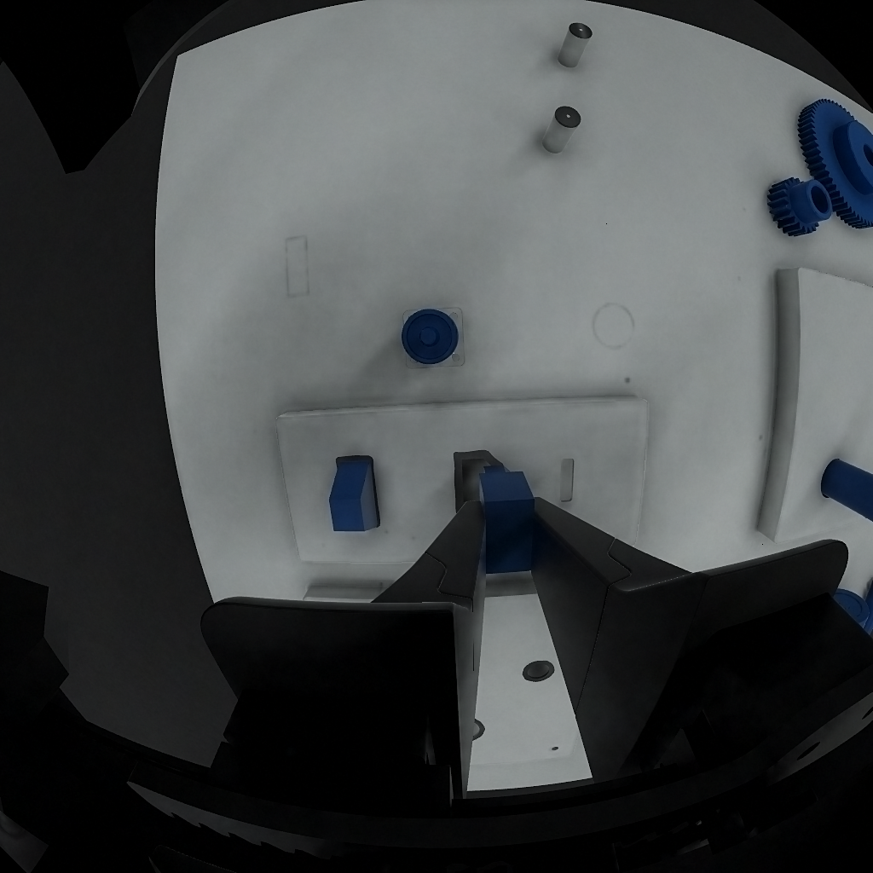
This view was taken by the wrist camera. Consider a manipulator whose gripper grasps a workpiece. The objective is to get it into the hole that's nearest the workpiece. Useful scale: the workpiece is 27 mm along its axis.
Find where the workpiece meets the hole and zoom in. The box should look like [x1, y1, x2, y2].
[420, 420, 550, 550]
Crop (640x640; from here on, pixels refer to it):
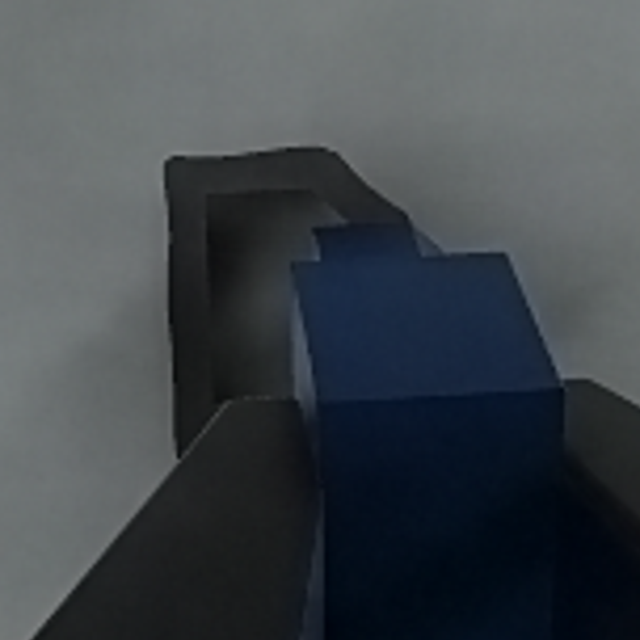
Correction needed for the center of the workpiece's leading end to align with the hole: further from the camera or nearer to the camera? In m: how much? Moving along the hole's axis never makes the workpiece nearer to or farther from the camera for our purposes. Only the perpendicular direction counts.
nearer, 0.0019 m
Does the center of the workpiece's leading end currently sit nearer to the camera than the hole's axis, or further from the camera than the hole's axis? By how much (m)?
further, 0.0019 m
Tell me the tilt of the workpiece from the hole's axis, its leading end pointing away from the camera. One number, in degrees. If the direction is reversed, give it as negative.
-5
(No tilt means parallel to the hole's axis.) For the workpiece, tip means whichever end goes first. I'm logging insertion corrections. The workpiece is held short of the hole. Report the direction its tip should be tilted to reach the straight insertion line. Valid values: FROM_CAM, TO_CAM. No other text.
FROM_CAM
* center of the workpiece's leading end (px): (378, 348)
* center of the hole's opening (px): (291, 333)
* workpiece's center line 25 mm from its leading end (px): (433, 564)
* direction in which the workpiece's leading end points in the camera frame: [0.02, -0.32, 0.95]
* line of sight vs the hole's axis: 21°
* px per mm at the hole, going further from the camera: 15.2
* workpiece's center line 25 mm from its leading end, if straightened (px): (428, 527)
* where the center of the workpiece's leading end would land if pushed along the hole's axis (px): (376, 342)
